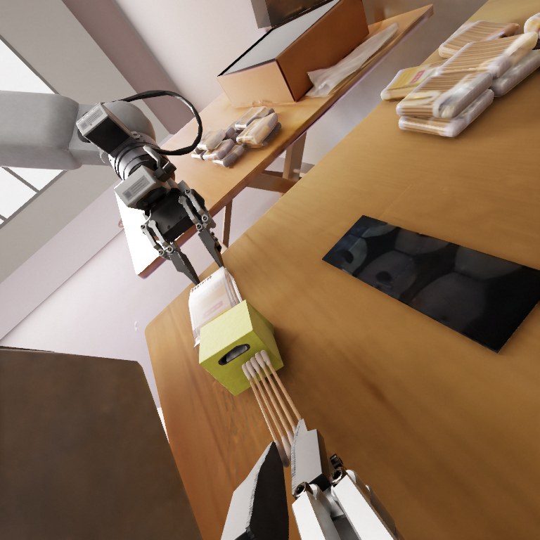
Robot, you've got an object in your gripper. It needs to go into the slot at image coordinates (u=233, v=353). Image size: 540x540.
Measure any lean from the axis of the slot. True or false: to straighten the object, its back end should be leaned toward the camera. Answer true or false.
true

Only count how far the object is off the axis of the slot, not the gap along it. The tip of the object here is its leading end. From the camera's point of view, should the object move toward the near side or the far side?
Toward the near side.

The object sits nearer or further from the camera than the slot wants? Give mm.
Further, 4.0 mm.

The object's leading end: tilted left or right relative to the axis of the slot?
Left

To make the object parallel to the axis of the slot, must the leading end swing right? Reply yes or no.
Yes
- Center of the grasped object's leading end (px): (252, 357)
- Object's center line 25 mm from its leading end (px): (266, 385)
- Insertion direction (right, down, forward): [-0.21, -0.42, 0.89]
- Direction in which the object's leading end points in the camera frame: [-0.40, -0.47, 0.79]
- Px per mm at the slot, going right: 1.5
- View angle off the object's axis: 51 deg
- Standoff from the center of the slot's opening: 3.0 mm
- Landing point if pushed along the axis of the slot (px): (251, 354)
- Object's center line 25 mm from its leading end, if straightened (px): (258, 385)
